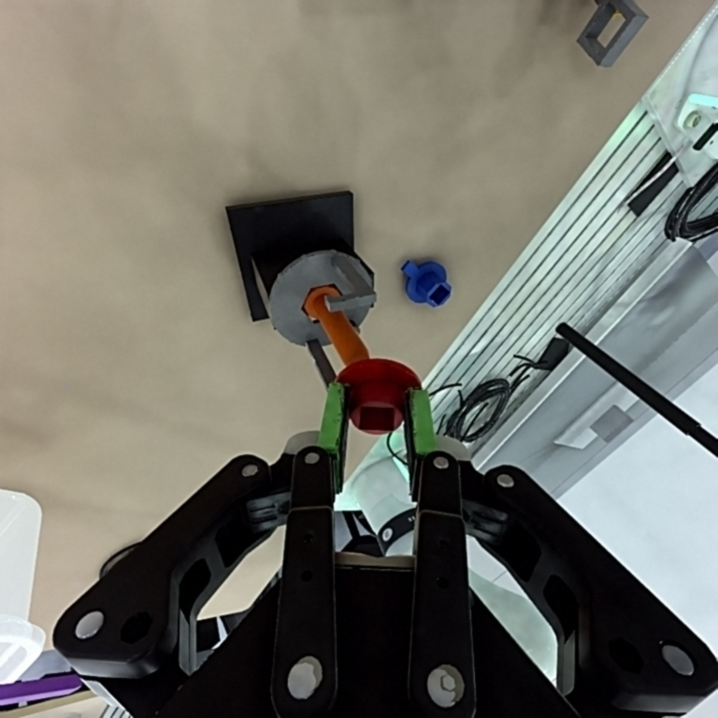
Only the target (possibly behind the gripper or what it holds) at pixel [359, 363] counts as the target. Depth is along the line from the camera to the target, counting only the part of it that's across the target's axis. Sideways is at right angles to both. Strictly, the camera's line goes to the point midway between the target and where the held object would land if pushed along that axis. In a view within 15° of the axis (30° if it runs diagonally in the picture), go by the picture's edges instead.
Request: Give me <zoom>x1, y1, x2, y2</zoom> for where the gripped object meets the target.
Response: <zoom>310, 300, 470, 460</zoom>
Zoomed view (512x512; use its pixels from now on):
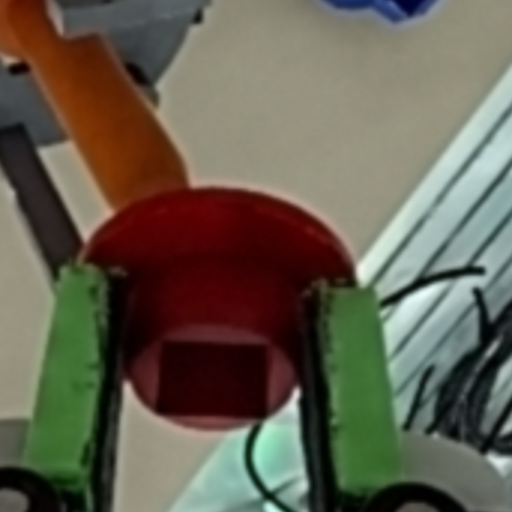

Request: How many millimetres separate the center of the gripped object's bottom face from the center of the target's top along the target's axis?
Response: 21 mm

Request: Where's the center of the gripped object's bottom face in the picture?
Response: [214, 292]

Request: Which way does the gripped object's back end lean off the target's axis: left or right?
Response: left

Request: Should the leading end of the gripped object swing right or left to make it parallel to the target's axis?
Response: left

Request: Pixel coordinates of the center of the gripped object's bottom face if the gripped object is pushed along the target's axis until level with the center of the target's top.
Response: [159, 202]

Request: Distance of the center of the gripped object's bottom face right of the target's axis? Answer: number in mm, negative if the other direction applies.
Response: 0

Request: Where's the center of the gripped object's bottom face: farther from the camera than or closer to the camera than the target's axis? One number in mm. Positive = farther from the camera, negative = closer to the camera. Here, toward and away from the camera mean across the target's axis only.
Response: 0

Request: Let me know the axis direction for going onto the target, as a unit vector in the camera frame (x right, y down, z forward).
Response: [-0.37, -0.60, 0.70]

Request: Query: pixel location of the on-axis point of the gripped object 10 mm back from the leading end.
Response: [213, 346]

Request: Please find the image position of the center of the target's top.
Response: [158, 203]

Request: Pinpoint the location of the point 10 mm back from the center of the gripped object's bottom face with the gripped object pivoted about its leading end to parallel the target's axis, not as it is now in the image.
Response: [245, 342]
